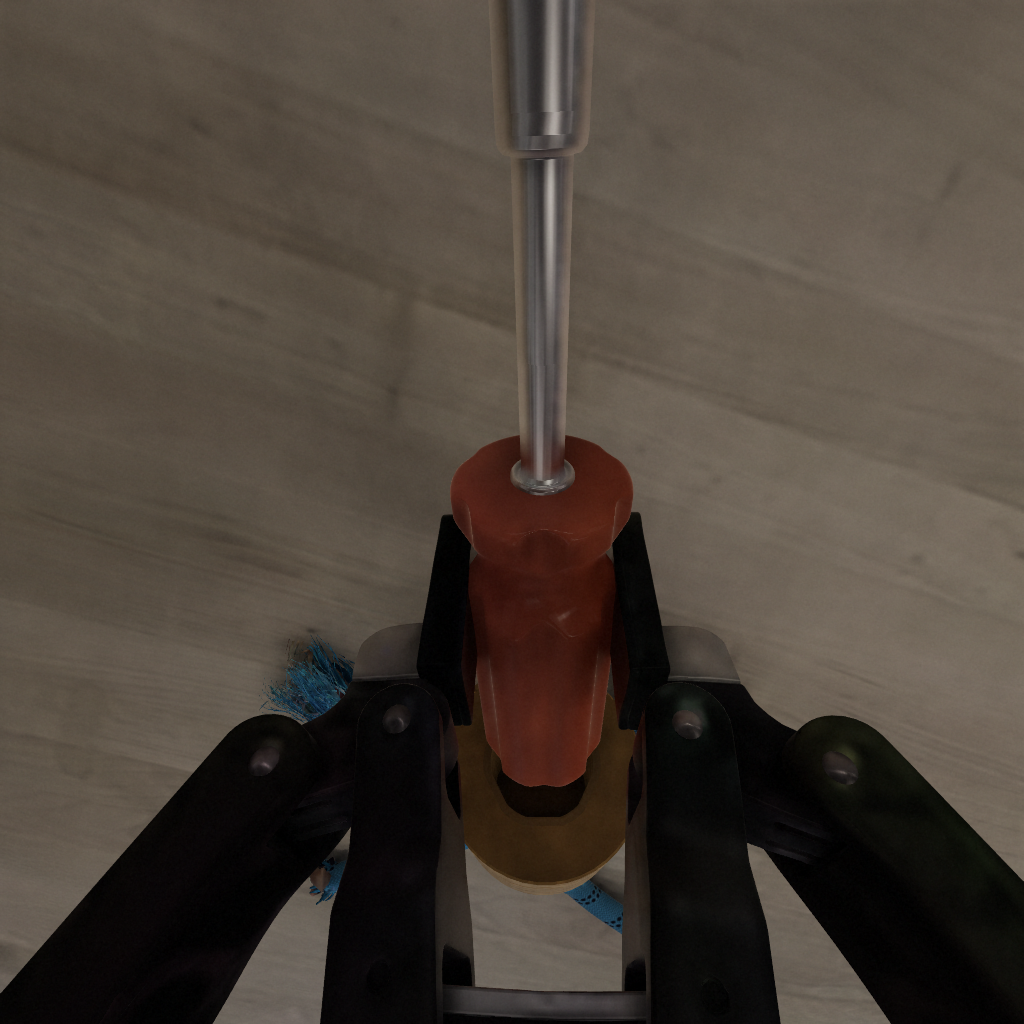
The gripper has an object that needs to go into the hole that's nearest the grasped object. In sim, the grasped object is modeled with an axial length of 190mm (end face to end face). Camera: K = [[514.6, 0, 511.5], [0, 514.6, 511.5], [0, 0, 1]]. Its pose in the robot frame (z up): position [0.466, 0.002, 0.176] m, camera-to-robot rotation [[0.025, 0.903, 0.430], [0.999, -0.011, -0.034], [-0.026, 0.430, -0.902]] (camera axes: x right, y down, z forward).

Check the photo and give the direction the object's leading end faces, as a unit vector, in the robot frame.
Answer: [0.97, 0.01, -0.24]
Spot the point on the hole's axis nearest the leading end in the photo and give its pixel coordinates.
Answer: (542, 737)
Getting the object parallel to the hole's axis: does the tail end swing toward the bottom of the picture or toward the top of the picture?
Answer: down
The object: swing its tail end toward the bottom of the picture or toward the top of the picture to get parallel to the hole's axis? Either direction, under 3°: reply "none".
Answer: down
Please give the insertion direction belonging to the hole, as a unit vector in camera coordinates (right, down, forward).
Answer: [0.03, 0.63, 0.77]
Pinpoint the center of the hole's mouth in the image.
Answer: (541, 760)
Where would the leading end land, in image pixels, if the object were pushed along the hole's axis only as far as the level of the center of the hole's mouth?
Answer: (542, 760)
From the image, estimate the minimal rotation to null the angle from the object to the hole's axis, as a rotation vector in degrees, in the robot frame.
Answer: [0, 11, -1]
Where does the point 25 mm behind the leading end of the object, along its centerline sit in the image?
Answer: (542, 684)
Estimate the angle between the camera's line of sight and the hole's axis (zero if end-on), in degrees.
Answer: 13.6°
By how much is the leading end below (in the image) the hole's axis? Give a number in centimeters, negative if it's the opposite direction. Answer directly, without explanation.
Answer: 0.0
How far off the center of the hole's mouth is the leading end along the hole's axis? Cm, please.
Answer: Can't tell exactly when looking along the axis: about 1.2 to 3.1 cm. A look from the side would settle it.
